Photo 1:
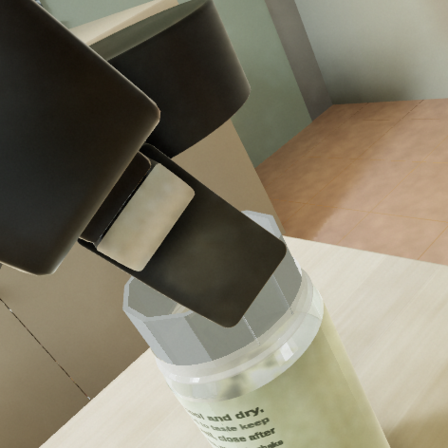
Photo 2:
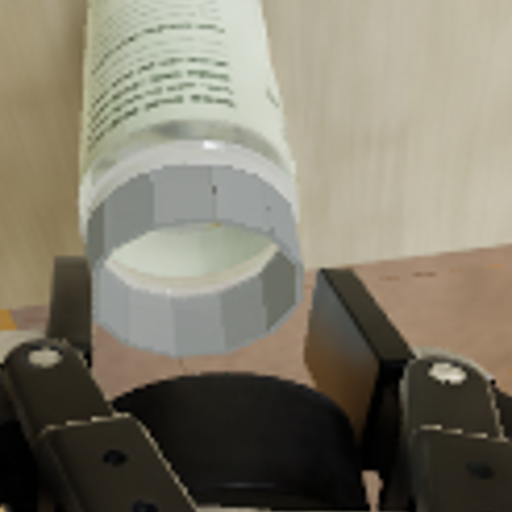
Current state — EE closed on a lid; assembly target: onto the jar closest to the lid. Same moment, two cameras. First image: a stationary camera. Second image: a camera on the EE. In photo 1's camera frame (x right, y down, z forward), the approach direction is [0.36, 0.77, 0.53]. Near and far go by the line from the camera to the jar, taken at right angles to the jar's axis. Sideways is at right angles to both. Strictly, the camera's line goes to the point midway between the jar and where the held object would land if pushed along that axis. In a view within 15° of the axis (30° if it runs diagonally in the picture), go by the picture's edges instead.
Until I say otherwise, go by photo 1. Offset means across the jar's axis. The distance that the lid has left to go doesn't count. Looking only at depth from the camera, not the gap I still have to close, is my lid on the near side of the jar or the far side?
It's on the far side.
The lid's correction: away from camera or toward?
Toward the camera.
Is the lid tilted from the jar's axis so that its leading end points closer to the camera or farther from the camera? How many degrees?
0°
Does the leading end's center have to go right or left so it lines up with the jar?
left
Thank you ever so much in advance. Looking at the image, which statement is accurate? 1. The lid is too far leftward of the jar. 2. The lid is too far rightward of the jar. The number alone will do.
2
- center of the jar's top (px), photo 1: (199, 260)
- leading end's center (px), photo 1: (151, 136)
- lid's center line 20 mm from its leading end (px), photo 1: (102, 48)
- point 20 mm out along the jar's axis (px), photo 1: (159, 192)
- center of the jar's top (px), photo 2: (195, 293)
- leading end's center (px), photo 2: (211, 450)
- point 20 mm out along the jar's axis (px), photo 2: (203, 378)
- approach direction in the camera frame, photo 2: [0.01, -0.73, 0.68]
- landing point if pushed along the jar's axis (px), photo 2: (197, 310)
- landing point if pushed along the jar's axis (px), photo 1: (215, 247)
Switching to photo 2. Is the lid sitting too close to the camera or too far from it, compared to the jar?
Too far
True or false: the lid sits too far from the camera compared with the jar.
True
